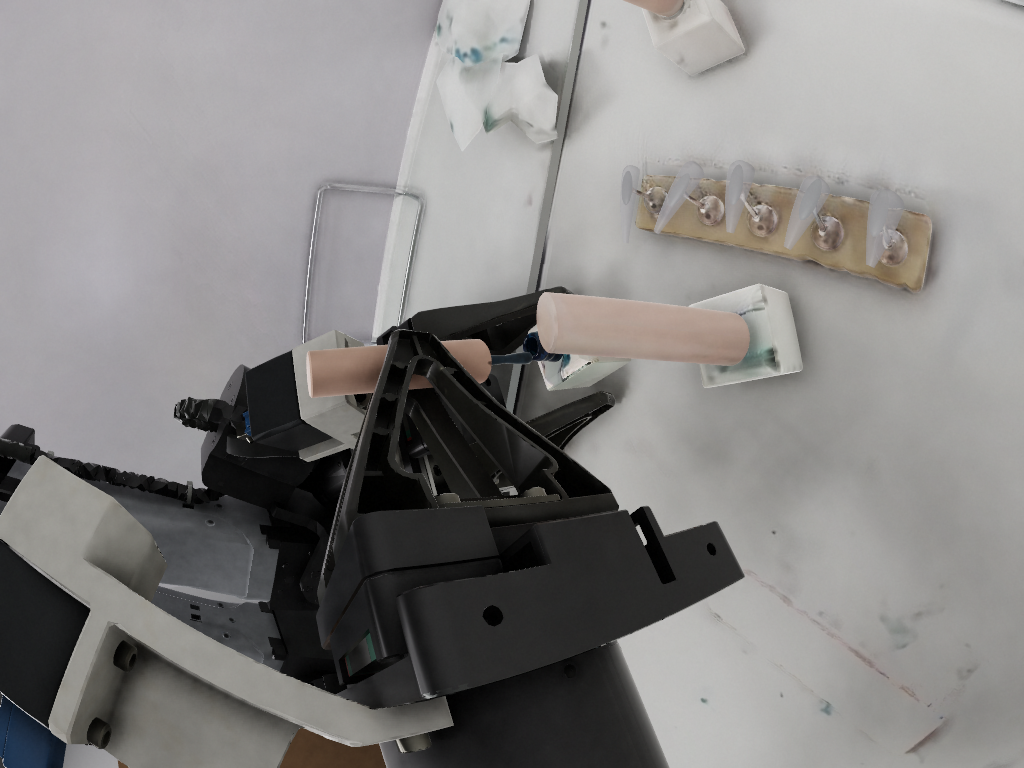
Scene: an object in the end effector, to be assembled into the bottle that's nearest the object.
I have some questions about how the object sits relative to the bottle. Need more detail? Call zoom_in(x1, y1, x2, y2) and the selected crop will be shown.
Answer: zoom_in(460, 280, 590, 410)
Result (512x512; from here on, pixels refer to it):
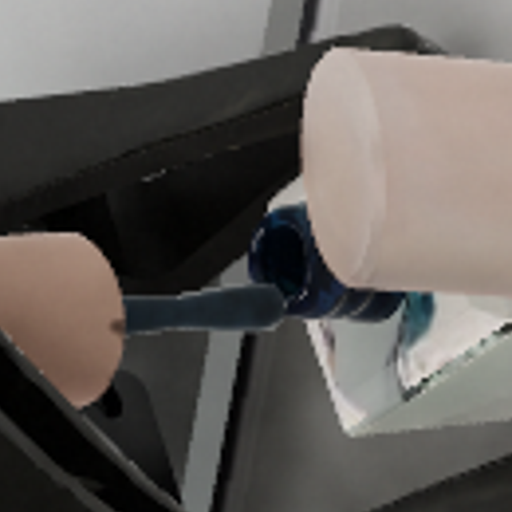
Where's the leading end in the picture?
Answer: (278, 305)
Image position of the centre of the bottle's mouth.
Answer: (279, 261)
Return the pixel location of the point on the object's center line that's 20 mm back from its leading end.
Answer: (116, 316)
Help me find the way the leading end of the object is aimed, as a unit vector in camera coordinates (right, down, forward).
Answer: [0.76, -0.09, 0.65]
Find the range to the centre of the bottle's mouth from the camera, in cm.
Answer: 18.1 cm
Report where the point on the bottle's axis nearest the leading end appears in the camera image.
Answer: (239, 262)
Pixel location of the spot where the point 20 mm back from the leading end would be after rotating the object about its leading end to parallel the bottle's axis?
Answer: (108, 313)
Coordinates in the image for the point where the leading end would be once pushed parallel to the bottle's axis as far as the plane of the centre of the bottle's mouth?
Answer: (318, 304)
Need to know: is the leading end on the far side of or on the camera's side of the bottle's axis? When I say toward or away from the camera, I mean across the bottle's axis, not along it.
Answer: camera's side
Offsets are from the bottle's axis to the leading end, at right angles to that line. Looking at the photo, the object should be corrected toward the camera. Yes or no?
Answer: No
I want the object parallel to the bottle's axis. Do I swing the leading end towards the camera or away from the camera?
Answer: towards
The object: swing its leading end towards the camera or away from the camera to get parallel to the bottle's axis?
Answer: towards
